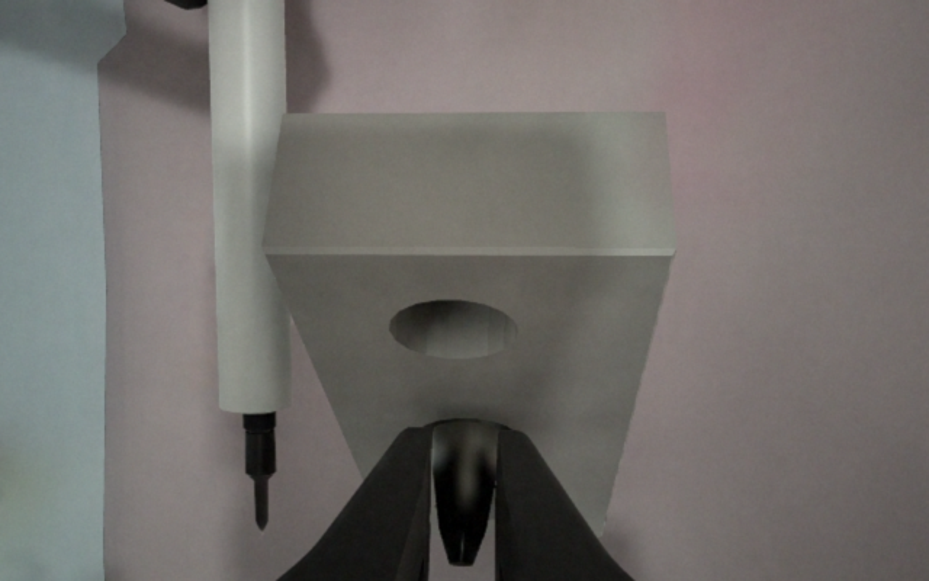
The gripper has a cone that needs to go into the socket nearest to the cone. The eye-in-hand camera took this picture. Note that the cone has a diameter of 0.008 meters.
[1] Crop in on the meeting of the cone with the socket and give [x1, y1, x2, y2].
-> [320, 311, 590, 581]
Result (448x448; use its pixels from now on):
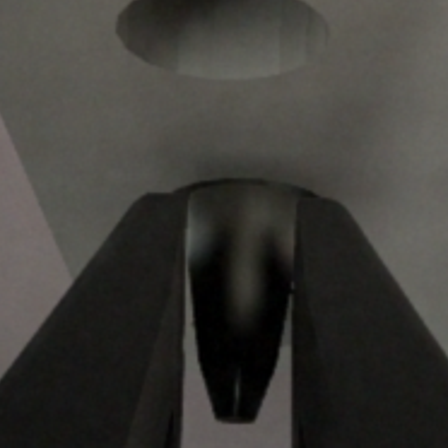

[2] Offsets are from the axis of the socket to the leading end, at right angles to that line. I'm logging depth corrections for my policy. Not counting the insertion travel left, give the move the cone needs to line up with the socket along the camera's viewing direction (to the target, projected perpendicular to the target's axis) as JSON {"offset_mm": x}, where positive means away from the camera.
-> {"offset_mm": 5}

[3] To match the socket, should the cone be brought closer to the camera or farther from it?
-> Farther

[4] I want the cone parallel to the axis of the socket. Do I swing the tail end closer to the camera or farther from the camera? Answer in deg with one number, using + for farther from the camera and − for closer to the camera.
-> -4.7

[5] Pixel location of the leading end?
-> (243, 195)

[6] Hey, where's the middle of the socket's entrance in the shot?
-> (246, 210)

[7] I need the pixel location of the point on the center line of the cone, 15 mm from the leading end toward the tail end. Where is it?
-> (236, 406)

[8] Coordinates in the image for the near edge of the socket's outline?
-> (247, 178)

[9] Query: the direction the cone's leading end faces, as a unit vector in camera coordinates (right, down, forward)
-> [0.04, -0.91, 0.41]

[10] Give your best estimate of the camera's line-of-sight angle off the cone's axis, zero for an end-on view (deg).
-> 73.5°

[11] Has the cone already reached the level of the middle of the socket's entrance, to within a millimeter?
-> yes

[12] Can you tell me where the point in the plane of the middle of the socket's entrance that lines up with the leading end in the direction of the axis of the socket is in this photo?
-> (244, 184)

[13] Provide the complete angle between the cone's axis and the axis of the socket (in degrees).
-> 4.7°
